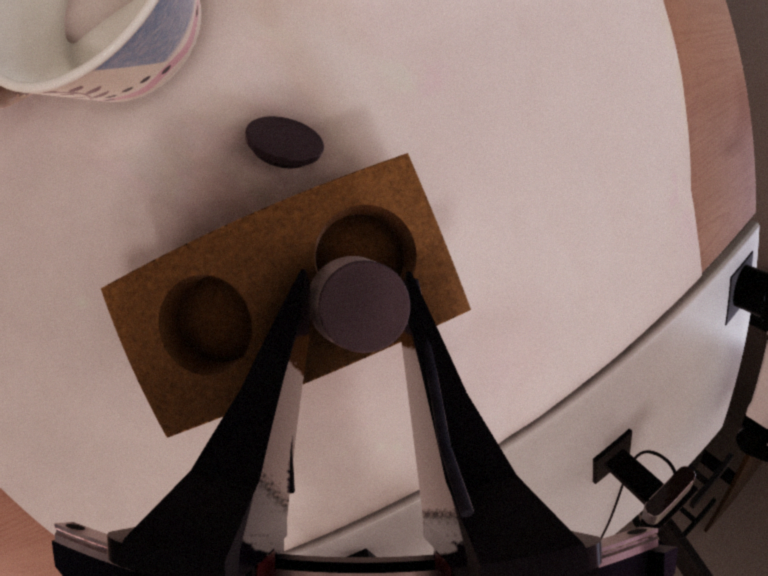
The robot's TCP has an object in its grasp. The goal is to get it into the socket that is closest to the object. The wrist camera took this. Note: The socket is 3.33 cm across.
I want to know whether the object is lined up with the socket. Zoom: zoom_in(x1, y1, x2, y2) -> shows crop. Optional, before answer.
zoom_in(170, 150, 500, 480)
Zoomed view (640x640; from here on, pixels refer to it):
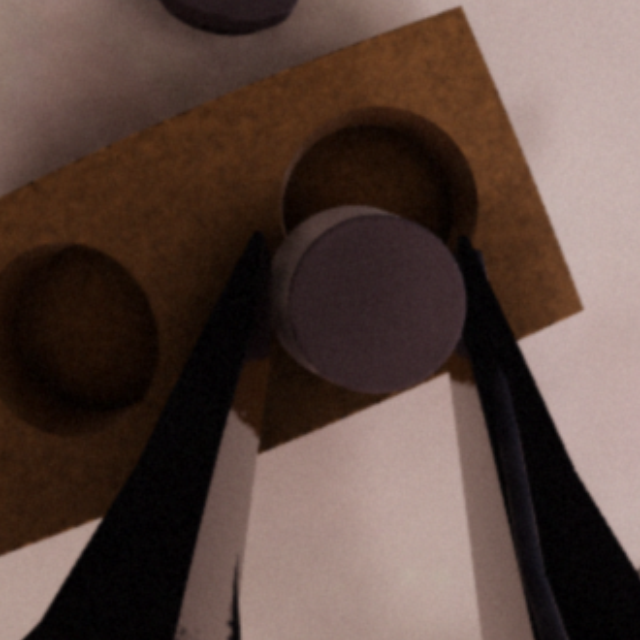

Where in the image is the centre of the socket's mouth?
(380, 205)

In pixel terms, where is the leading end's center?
(354, 294)

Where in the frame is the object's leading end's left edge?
(265, 295)

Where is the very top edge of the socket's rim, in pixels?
(380, 106)

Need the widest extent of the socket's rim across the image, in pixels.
199 px

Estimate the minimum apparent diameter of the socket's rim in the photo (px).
197 px

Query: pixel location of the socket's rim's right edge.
(478, 205)

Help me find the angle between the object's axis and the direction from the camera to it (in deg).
5.1°

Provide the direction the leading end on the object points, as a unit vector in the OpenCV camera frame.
[-0.16, 0.00, 0.99]

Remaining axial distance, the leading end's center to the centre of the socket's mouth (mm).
Unclear when looking along the axis: probably 0 to 10 mm. A look from the side would settle it.

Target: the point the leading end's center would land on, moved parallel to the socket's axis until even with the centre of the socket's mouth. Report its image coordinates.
(354, 294)

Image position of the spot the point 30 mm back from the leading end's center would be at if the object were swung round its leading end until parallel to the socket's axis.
(373, 311)

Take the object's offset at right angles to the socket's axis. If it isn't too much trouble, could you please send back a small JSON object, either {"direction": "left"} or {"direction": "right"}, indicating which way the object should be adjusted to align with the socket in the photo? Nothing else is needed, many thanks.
{"direction": "right"}

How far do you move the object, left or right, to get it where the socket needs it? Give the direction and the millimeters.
4 mm right

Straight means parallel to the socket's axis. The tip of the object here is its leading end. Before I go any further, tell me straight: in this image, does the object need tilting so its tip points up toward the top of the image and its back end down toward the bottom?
Yes

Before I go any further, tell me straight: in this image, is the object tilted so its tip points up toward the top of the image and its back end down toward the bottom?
No

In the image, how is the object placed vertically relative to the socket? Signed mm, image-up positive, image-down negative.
-15 mm

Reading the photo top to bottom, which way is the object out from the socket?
Toward the bottom
